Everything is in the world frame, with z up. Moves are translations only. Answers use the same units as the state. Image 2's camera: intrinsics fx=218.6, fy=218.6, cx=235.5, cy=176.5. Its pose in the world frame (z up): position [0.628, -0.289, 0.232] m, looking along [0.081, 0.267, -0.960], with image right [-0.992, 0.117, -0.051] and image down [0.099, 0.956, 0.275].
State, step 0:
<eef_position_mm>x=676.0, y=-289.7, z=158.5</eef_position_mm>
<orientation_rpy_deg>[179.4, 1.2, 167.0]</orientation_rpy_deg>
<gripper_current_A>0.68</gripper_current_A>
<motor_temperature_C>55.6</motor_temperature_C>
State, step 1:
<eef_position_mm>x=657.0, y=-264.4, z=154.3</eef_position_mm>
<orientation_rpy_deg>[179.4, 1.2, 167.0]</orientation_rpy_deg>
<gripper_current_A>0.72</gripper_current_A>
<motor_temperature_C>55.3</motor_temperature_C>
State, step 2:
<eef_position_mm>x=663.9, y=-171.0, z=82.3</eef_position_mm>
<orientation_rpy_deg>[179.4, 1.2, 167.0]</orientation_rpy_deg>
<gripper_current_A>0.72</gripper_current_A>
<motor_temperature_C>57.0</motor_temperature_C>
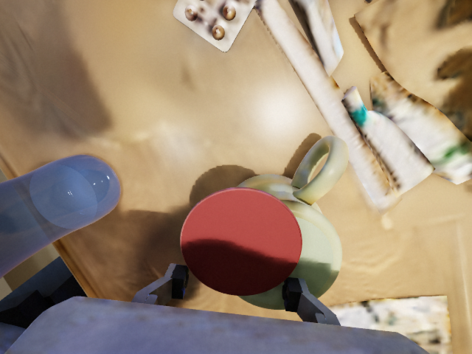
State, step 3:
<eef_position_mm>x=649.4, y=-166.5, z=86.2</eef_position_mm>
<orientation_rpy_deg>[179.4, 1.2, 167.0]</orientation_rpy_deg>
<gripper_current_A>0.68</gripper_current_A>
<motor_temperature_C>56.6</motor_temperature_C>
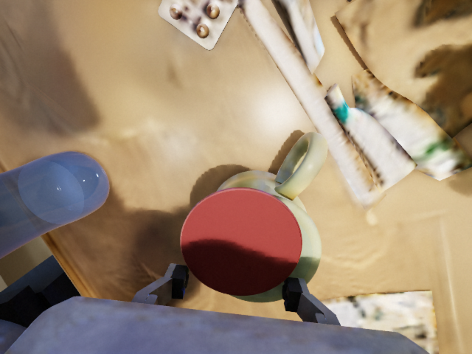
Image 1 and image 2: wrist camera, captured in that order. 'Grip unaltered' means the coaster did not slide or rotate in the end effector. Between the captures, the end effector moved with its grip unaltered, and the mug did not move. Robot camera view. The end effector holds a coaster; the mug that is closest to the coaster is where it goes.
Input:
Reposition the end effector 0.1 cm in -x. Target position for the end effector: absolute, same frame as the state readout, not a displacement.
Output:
x=648.4, y=-166.5, z=86.2
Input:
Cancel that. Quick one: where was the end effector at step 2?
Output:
x=663.9, y=-171.0, z=82.3
